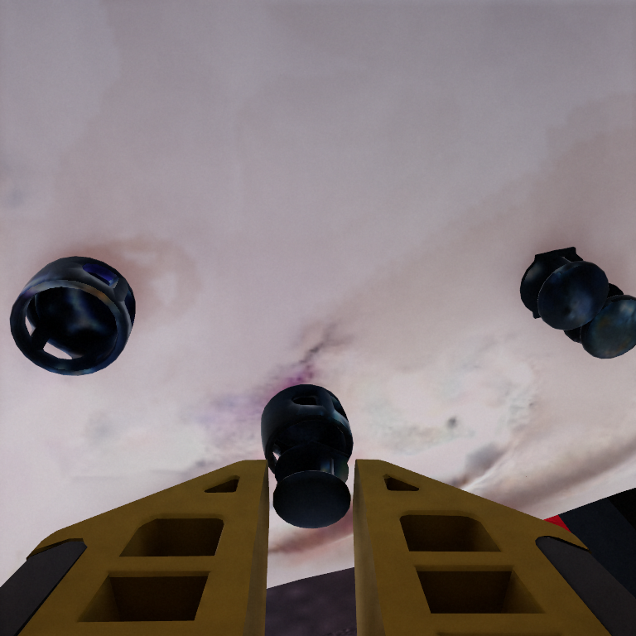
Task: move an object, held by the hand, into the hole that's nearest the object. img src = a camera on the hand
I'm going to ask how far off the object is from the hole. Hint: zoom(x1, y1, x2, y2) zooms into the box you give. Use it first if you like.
zoom(240, 400, 370, 530)
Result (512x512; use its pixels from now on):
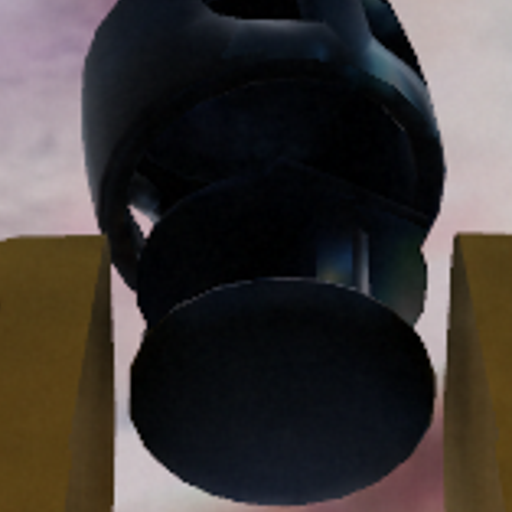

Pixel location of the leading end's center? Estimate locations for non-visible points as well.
(281, 273)

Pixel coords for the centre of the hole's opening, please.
(275, 204)

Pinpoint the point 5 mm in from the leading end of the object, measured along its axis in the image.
(281, 361)

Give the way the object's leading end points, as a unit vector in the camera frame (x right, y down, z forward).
[-0.01, -0.52, 0.85]

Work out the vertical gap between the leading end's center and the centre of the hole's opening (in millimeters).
2 mm

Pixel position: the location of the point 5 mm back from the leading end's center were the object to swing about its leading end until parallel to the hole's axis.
(299, 352)

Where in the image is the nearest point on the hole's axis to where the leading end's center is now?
(281, 228)

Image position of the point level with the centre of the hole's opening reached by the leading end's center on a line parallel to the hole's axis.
(275, 248)

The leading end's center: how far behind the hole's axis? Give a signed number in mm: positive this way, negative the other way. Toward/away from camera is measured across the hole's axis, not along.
3

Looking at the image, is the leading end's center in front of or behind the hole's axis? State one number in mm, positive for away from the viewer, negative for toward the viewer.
3

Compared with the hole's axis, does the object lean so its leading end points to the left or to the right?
Right

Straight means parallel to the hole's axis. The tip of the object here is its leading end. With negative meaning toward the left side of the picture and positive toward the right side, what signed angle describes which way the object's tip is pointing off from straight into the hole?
+10°

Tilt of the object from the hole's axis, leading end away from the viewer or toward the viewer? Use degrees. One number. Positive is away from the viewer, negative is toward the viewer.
-4

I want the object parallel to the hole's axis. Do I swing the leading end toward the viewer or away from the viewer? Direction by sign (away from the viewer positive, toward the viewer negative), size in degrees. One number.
4
